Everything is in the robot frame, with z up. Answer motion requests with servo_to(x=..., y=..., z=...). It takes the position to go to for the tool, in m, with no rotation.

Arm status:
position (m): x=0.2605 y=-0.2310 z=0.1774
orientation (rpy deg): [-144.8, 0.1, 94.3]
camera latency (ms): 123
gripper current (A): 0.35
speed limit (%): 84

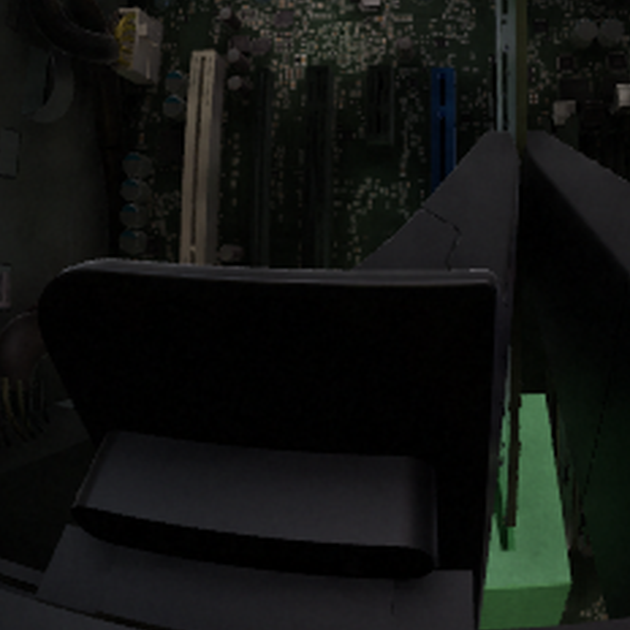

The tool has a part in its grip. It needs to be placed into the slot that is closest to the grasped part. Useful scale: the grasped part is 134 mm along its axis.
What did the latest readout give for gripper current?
0.35 A

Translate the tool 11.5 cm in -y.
servo_to(x=0.2605, y=-0.3460, z=0.1774)
